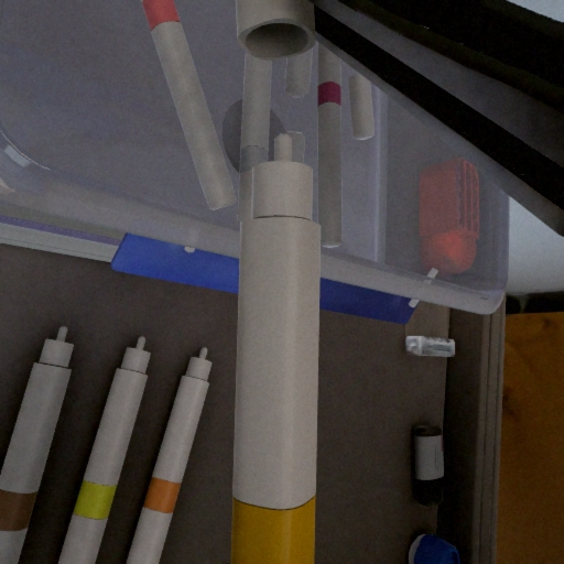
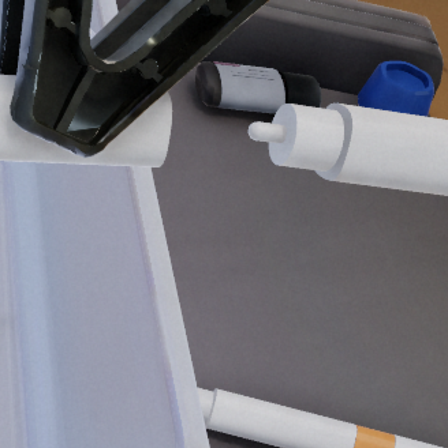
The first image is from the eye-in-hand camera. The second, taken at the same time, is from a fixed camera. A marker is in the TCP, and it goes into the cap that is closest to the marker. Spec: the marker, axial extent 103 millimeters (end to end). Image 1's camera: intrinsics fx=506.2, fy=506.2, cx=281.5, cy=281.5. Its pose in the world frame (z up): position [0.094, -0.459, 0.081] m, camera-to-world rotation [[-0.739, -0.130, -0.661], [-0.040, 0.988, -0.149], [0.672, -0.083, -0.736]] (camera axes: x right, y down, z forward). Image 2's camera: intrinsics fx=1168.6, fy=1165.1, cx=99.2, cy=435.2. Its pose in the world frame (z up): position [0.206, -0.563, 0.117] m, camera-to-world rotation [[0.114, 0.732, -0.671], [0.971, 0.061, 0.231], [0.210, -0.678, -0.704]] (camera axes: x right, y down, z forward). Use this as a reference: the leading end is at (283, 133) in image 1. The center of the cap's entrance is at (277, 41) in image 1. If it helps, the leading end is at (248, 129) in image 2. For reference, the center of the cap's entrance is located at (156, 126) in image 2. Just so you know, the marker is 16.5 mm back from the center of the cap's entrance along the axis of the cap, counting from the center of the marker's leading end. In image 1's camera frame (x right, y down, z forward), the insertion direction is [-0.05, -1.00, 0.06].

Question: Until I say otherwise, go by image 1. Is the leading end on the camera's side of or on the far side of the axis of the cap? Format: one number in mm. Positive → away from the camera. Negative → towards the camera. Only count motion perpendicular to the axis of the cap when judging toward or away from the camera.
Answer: -0.1
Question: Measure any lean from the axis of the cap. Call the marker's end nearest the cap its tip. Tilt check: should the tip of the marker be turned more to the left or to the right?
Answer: left
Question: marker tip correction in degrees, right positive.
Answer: -4.5
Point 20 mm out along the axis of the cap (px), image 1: (283, 154)
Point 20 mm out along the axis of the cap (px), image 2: (267, 132)
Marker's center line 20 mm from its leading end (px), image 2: (354, 144)
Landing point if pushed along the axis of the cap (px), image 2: (156, 124)
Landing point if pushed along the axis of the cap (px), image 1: (278, 40)
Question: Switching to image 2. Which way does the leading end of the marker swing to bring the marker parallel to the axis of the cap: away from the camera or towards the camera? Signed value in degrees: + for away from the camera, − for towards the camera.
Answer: -1.3
